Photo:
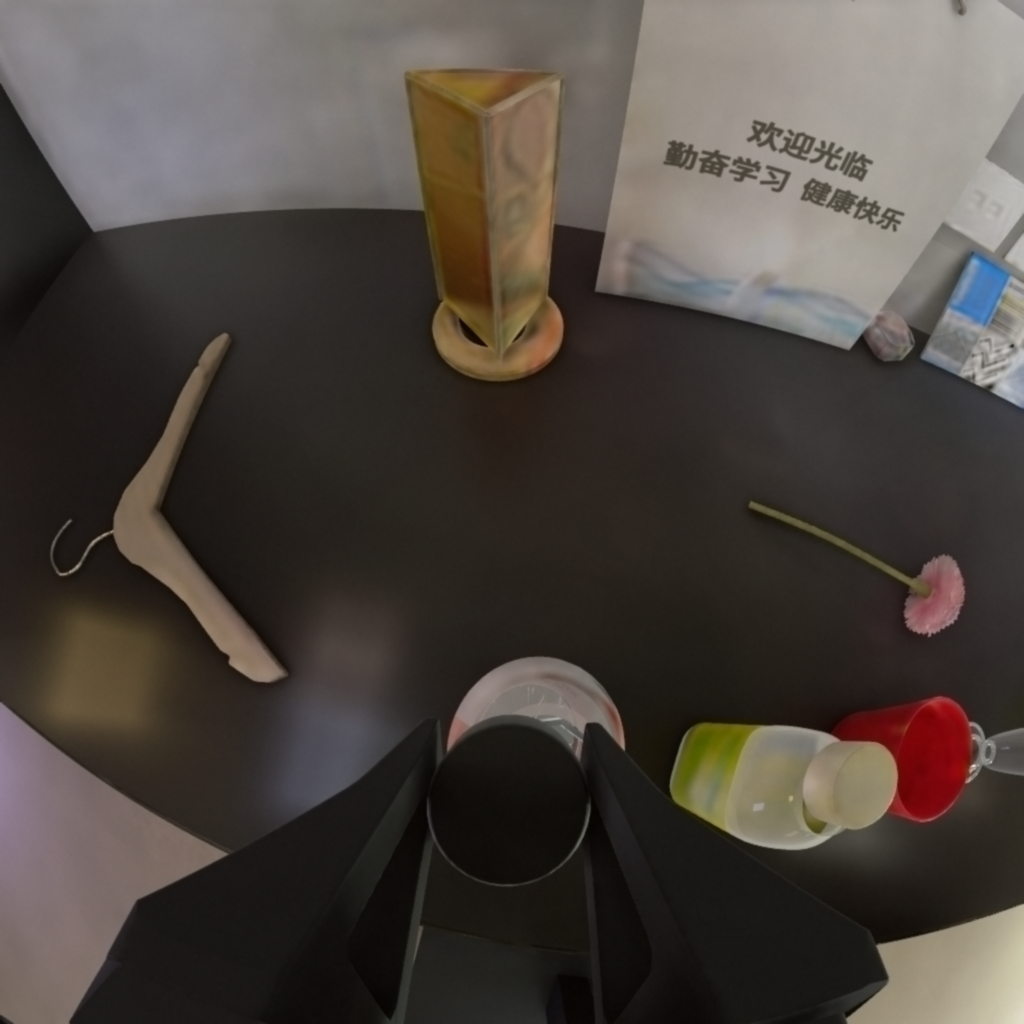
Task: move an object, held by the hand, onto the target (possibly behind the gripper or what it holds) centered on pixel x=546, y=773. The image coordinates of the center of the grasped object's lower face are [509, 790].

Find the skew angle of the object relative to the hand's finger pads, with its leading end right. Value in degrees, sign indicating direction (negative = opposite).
-0.4
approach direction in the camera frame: [0.00, 0.36, 0.93]
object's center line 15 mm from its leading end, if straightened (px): [509, 804]

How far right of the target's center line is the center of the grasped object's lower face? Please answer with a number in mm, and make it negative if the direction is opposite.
-8.6

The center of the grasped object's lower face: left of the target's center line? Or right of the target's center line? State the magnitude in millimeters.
left, 8.6 mm
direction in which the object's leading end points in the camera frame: [0.01, 0.29, 0.96]

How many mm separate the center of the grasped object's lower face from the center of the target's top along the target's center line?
Can't tell exactly when looking along the axis: probably 14 to 27 mm. A side view would settle it.

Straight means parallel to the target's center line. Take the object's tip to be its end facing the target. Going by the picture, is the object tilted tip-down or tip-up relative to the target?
tip-up

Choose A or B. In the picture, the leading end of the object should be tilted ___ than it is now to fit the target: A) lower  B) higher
A
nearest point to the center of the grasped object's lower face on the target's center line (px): [551, 783]
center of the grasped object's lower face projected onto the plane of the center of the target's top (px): [509, 779]

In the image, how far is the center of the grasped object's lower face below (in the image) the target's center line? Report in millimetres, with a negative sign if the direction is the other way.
1.4

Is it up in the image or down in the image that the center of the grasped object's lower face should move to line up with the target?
up
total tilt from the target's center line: 3.9°
